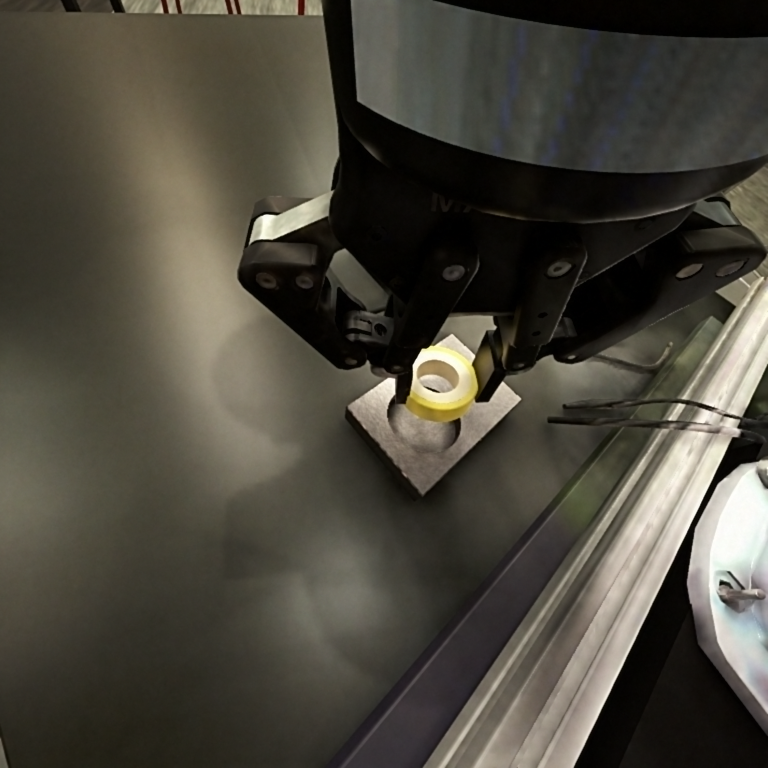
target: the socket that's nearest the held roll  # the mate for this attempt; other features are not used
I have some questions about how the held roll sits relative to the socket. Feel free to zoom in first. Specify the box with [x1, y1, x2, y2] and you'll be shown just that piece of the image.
[350, 330, 500, 480]
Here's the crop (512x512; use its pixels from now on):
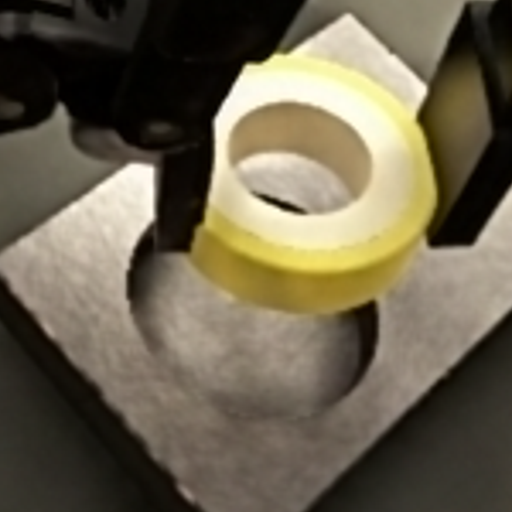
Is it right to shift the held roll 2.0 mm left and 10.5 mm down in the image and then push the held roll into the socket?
No. Tilt the held roll's upper end 8° right and 3° down in the image, pivoting on its bottom. Then make that move, and guide it straight in.
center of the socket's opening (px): (254, 299)
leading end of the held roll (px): (287, 206)
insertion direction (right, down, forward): [-0.16, 0.47, 0.87]
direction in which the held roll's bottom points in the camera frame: [-0.02, 0.53, 0.85]
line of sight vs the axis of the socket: 28°
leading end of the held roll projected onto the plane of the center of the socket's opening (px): (261, 245)
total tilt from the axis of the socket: 9°
